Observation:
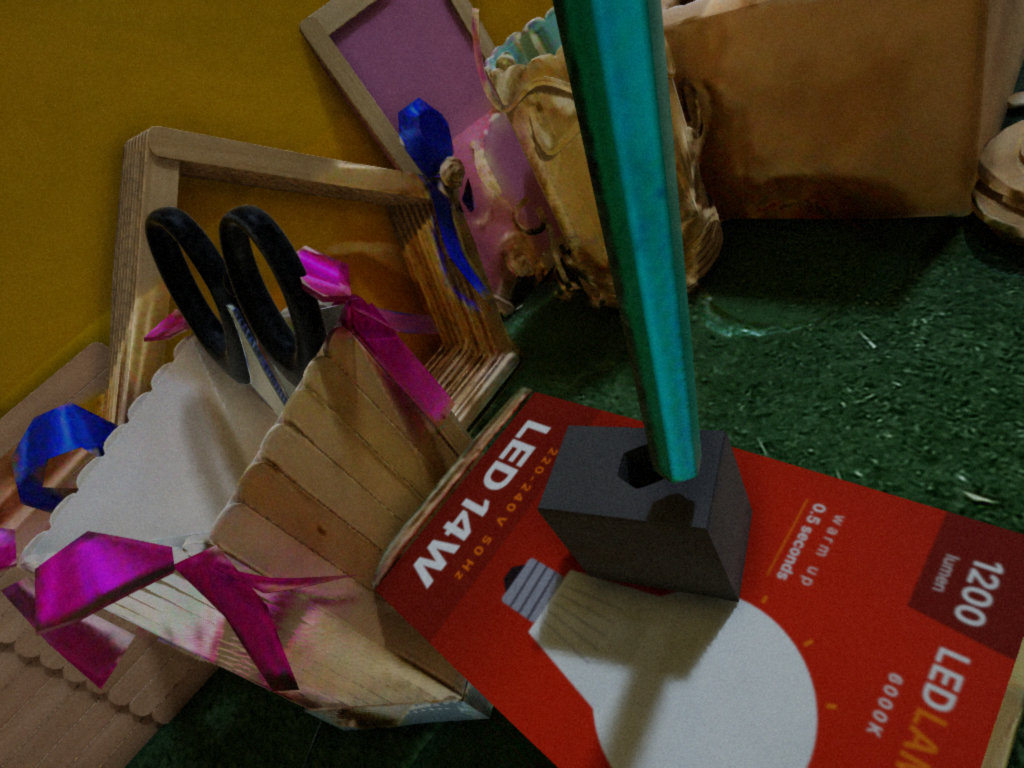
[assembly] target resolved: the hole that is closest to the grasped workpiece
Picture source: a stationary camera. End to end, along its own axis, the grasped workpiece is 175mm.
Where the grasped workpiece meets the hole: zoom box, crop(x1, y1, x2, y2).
crop(530, 310, 850, 630)
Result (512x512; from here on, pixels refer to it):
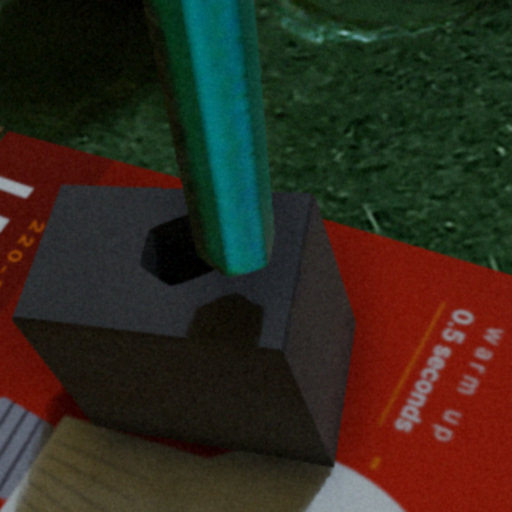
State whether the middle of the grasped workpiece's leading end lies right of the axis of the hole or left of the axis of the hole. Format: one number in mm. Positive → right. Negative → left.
5.2
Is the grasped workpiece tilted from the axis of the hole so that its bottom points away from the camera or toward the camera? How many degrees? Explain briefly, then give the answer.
Bottom at [236, 246]
20 mm back along its center line: [217, 123]
If it were straight, that would be at [177, 113]
The difference has a component of 22.0 px toward the camera
At about 8.68 px/mm, that's 22.0 / 8.68 = 2.5 mm
Its rear end leans asin(2.5 / 20) = 7° that way, so its bottom points away from the camera
=> away, 7°
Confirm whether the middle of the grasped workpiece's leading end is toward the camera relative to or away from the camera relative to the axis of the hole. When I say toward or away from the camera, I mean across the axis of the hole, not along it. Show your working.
Bottom at [236, 246], hole at [180, 249]
Gap along the axis ≈ 7.3 mm
Pushed straight in, it lands at [253, 286]
Its miss has a component of 62.7 px toward the camera
Scale that way ≈ 7.84 px/mm
Offset = 62.7 / 7.84 = 8.0 mm
=> toward
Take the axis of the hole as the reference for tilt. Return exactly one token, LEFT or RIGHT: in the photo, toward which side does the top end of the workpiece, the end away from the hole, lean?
RIGHT
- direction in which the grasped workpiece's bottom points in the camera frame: [0.29, 0.61, 0.74]
